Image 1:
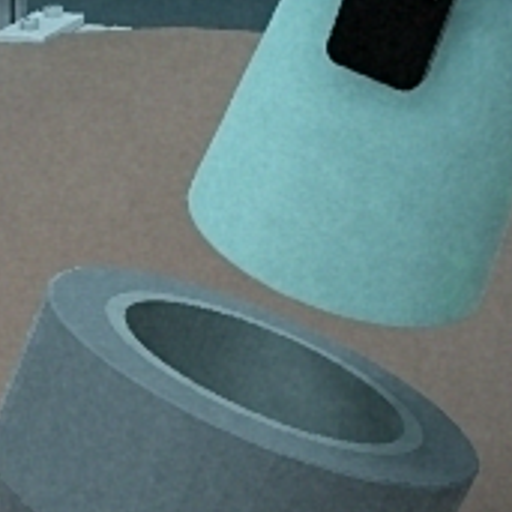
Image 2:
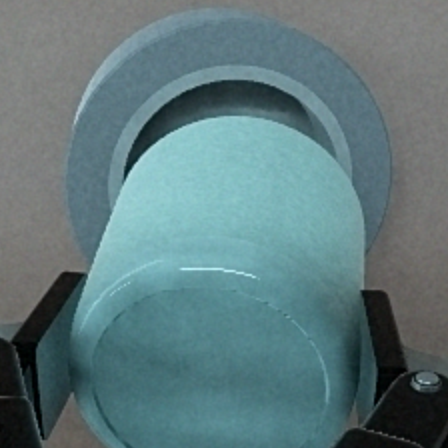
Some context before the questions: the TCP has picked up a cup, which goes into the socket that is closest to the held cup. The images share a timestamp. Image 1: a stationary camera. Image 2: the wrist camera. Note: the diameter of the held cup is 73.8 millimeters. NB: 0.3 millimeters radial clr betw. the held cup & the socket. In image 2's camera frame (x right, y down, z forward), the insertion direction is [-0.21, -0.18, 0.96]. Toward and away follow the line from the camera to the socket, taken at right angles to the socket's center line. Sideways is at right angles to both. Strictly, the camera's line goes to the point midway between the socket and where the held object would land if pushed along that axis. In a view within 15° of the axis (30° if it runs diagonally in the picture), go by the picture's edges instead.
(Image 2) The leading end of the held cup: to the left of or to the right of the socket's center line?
Left
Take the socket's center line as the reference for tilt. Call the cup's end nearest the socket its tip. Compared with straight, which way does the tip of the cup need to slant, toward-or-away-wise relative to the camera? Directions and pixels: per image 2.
Toward the camera
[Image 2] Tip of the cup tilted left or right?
Right
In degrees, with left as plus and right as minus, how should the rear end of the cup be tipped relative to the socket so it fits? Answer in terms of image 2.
-12°
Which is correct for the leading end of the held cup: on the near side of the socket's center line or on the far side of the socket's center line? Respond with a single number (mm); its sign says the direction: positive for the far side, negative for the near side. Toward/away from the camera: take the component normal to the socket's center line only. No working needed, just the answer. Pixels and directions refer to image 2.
2
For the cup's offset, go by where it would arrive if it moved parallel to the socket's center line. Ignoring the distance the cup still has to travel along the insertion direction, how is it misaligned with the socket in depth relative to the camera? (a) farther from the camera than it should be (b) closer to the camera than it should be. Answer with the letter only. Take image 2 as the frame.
a
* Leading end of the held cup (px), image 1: [335, 241]
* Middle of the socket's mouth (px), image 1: [264, 369]
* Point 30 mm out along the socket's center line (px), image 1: [314, 259]
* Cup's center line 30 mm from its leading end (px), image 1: [381, 130]
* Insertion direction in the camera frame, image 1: [-0.34, 0.86, 0.39]
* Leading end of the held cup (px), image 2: [238, 238]
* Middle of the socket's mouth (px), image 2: [233, 187]
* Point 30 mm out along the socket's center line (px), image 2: [247, 219]
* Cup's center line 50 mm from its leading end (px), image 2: [222, 319]
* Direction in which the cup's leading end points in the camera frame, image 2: [0.01, -0.17, 0.99]
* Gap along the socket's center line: 37 mm
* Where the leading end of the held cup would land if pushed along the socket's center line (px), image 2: [221, 196]
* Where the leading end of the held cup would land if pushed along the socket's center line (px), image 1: [272, 378]
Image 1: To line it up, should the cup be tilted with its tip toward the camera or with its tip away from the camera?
Tilt it 13° with its tip toward the camera.
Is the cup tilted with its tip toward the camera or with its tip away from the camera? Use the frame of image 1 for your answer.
It's tilted 13° with its tip away from the camera.
